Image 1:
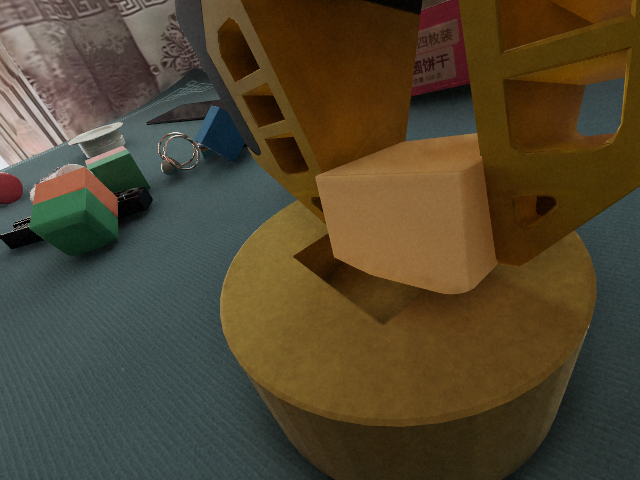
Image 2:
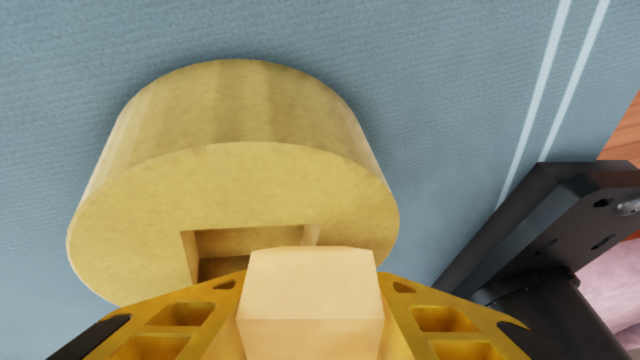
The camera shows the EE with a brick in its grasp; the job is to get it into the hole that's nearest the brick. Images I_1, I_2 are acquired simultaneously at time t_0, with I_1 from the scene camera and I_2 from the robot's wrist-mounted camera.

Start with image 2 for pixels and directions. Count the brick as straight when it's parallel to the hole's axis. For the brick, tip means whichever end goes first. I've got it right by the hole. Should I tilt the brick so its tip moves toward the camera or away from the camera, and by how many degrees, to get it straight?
Tip toward the camera, 11°
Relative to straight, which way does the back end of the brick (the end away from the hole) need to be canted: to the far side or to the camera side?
Far side
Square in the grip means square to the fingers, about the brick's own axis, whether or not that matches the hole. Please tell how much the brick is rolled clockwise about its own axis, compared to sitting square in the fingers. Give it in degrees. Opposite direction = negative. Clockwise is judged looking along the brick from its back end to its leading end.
0
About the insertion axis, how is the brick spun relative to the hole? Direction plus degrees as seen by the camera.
CCW 9°
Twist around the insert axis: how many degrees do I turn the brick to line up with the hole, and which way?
9°, clockwise
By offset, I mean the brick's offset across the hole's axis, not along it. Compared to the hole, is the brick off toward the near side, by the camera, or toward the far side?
Toward the far side, 2.2 mm.
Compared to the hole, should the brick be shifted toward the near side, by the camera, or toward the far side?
Toward the near side, 2.2 mm.
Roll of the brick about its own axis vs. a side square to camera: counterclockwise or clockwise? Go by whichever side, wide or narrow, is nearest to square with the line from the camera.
counterclockwise
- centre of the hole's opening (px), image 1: x=381, y=248
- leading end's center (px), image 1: x=435, y=257
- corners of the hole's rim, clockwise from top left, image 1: x=292, y=256, x=381, y=199, x=484, y=238, x=382, y=325
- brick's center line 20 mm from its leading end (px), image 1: x=425, y=171
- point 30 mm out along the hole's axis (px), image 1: x=365, y=145
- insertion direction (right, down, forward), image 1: [0.23, 0.78, 0.58]
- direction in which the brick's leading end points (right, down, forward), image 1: [0.22, 0.91, 0.35]
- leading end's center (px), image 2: x=313, y=274
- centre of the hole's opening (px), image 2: x=253, y=263
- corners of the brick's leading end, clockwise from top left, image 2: x=263, y=243, x=361, y=243, x=355, y=300, x=272, y=301
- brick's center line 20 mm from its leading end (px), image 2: x=312, y=338
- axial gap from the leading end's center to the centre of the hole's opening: 5.8 mm
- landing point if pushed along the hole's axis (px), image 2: x=310, y=258
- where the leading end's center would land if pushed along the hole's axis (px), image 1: x=436, y=276
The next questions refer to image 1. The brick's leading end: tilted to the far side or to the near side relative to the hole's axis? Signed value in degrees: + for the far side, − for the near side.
-15
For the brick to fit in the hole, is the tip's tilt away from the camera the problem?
No
